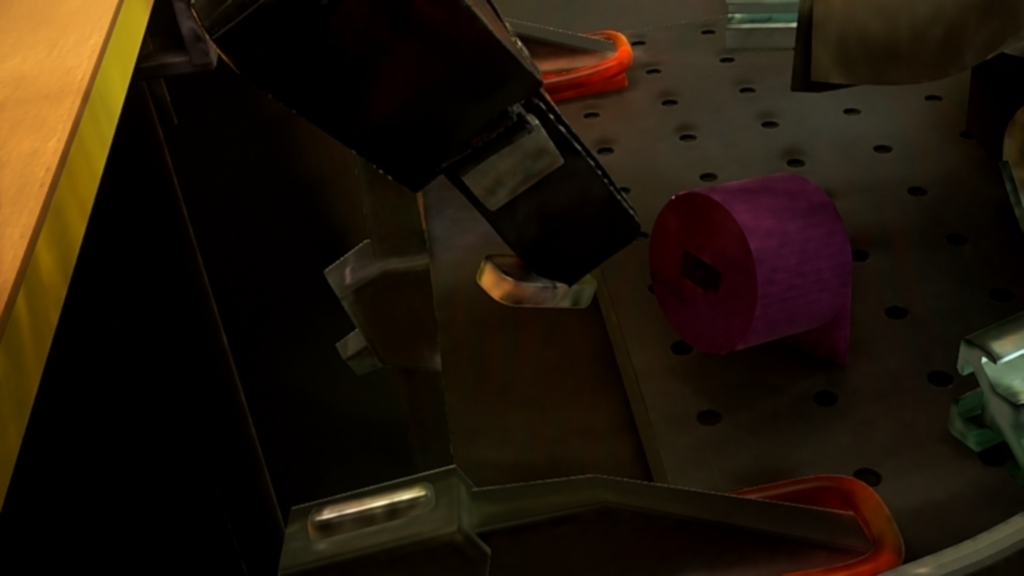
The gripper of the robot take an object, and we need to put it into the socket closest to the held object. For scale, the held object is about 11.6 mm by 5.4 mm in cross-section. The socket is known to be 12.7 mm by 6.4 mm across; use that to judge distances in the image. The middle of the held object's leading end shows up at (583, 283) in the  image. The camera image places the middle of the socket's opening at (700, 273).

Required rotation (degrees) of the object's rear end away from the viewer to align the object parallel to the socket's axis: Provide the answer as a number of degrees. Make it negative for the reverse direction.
13
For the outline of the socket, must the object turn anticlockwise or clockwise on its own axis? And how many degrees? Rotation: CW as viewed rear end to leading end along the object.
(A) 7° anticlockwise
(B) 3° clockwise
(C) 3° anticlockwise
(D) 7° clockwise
A
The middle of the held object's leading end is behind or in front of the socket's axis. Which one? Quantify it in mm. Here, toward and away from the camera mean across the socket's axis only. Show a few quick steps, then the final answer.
Leading end at (583, 283), socket at (700, 273)
Gap along the axis ≈ 27.2 mm
Pushed straight in, it lands at (685, 260)
Its miss has a component of 11.6 px away from the viewer
Scale that way ≈ 2.95 px/mm
Offset = 11.6 / 2.95 = 3.9 mm
Answer: Behind, 3.9 mm
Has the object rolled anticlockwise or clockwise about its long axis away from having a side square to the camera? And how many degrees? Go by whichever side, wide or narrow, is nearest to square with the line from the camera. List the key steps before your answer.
Across its leading end, its midline runs from (577, 294) to (588, 272)
Square to the camera, that would run from (582, 296) to (583, 270)
So it's rolled about 30° clockwise
Answer: Clockwise, 30°
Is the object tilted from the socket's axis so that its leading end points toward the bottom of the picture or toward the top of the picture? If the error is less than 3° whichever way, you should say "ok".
Down
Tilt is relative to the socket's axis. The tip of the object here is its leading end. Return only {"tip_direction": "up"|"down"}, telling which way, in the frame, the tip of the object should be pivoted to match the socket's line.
{"tip_direction": "up"}
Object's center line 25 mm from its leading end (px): (491, 278)
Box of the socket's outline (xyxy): [679, 247, 722, 299]
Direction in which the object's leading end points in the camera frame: [0.74, 0.03, 0.68]
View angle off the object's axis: 44°
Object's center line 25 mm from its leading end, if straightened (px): (478, 307)
